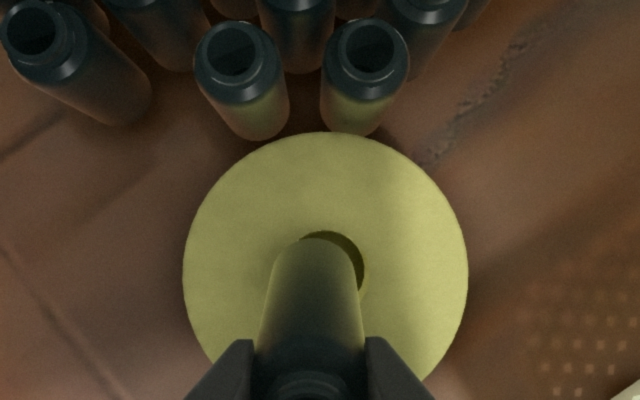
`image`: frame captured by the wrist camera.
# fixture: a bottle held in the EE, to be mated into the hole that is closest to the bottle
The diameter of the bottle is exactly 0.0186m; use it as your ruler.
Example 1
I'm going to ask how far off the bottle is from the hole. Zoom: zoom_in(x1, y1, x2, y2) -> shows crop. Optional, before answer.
zoom_in(160, 90, 470, 400)
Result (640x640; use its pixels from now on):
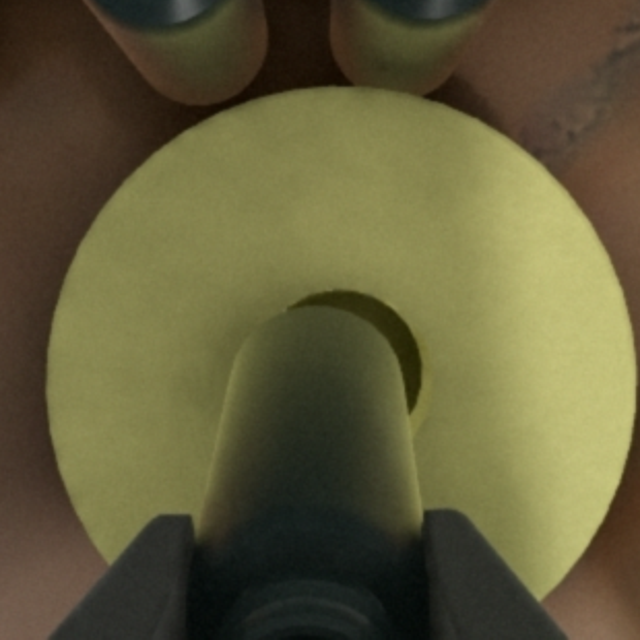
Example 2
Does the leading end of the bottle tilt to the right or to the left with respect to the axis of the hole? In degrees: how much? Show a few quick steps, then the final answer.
Leading end at (316, 386)
50 mm back along its center line: (308, 605)
If it were straight, that would be at (316, 428)
The difference has a component of 7.0 px to the left
At about 13.42 px/mm, that's 7.0 / 13.42 = 0.5 mm
Its rear end leans asin(0.5 / 50) = 1° that way, so its leading end points to the right
Final answer: 1° right
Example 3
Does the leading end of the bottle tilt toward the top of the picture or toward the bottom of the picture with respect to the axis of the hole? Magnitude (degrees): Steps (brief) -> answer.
Leading end at (316, 386)
50 mm back along its center line: (308, 605)
If it were straight, that would be at (316, 428)
The difference has a component of 180.0 px toward the bottom of the picture
At about 13.54 px/mm, that's 180.0 / 13.54 = 13.3 mm
Its rear end leans asin(13.3 / 50) = 15° that way, so its leading end points toward the top of the picture
Final answer: 15° up
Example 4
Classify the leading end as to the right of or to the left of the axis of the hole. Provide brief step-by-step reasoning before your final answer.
Leading end at (316, 386), hole at (342, 379)
Gap along the axis ≈ 11.4 mm
Pushed straight in, it lands at (316, 380)
Its miss has a component of 25.6 px to the left
Scale that way ≈ 8.61 px/mm
Offset = 25.6 / 8.61 = 3.0 mm
Final answer: Left
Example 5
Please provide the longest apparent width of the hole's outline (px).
183
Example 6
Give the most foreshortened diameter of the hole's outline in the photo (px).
181
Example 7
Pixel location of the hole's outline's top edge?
(342, 288)
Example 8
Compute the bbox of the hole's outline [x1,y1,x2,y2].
[251, 289, 432, 471]
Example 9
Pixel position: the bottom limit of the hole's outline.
(342, 471)
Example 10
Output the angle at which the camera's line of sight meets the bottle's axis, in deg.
19
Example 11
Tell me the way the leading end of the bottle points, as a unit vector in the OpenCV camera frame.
[0.00, -0.22, 0.98]
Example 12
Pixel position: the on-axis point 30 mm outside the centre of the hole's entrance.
(347, 397)
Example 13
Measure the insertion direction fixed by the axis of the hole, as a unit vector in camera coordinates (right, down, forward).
[-0.01, 0.05, 1.00]
